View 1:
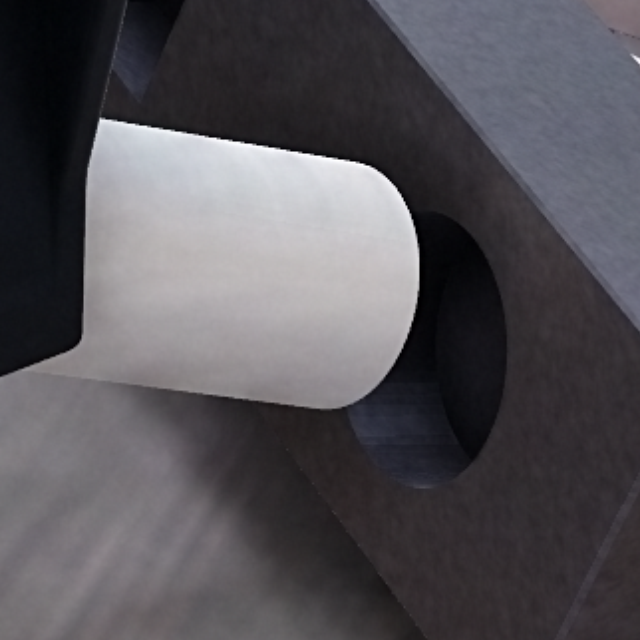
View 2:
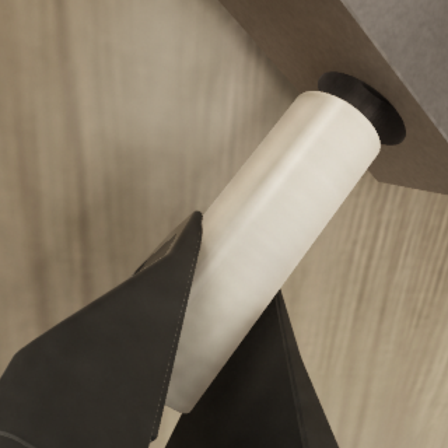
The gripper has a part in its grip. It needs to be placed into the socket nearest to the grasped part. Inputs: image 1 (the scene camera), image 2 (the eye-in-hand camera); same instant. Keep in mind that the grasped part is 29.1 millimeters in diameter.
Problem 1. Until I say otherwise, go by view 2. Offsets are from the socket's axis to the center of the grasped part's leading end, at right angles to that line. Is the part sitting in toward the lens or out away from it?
in
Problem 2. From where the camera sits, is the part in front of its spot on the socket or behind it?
in front
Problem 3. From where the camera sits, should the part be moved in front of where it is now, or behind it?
behind
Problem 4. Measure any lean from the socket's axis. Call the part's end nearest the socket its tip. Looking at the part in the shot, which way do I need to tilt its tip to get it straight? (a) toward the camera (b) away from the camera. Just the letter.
a
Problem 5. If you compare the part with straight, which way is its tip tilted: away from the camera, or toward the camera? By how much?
Away from the camera, 7 degrees
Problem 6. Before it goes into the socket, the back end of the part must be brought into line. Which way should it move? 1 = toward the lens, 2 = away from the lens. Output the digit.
2
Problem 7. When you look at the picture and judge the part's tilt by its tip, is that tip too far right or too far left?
The tip is too far left.
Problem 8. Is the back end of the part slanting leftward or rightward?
It slants rightward.
